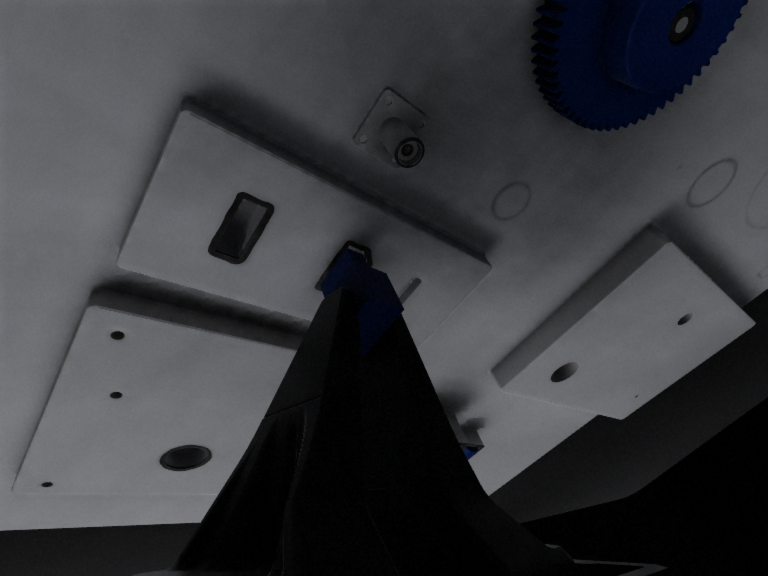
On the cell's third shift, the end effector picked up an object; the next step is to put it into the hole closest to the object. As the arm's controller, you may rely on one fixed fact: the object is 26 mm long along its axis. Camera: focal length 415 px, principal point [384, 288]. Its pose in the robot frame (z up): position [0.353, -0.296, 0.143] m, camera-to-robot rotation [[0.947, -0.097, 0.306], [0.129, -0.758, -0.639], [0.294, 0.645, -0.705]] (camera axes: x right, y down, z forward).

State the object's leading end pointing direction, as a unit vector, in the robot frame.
[-0.02, 0.01, -1.00]
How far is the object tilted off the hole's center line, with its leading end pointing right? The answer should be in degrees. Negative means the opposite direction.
-1
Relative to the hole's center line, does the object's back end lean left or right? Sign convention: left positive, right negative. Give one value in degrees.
-1
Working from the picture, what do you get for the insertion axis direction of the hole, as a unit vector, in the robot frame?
[0.00, 0.00, -1.00]
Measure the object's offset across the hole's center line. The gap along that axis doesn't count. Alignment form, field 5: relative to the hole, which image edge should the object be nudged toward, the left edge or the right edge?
Right edge
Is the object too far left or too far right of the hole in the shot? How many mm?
Left, 0.8 mm
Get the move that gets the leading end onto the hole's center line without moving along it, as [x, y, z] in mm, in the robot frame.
[2.1, -3.4, 0.0]
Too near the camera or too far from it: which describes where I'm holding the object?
Too near the camera.
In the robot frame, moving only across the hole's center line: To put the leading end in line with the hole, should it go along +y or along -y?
-y
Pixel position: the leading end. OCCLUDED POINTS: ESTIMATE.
[343, 270]
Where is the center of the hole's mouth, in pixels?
[346, 271]
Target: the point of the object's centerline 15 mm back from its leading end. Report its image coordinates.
[355, 301]
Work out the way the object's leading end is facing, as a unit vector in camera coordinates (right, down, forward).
[-0.31, -0.65, 0.70]
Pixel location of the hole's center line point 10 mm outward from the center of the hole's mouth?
[353, 290]
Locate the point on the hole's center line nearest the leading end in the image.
[349, 278]
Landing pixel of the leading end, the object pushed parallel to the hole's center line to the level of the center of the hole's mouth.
[341, 263]
